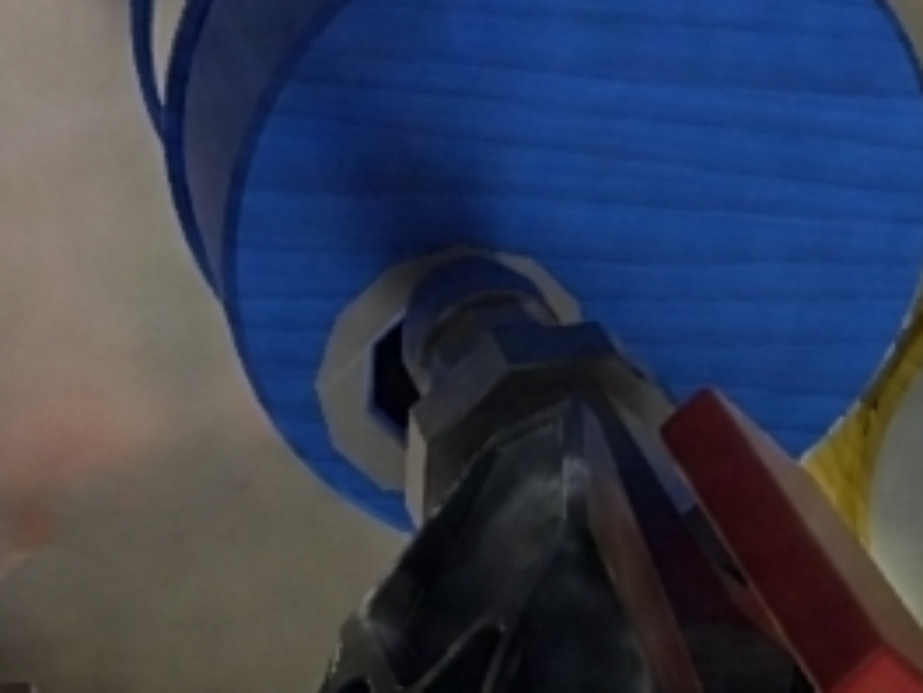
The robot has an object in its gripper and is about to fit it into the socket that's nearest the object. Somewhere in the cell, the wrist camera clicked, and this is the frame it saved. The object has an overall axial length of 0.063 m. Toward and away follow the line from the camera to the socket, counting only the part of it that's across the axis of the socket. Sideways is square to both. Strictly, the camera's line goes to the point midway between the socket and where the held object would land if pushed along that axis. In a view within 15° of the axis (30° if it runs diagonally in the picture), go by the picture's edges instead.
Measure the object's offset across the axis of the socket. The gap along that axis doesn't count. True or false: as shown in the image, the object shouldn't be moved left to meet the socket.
False

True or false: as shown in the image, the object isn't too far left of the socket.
True

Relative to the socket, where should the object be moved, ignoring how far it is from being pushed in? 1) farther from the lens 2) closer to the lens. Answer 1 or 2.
1

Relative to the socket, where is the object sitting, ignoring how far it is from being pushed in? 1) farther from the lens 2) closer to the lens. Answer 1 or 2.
2

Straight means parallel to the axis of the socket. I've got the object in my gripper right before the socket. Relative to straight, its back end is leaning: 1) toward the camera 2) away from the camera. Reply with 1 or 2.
2

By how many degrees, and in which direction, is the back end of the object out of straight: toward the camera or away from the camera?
6°, away from the camera

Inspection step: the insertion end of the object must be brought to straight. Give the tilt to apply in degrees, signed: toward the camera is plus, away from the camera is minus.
-6°
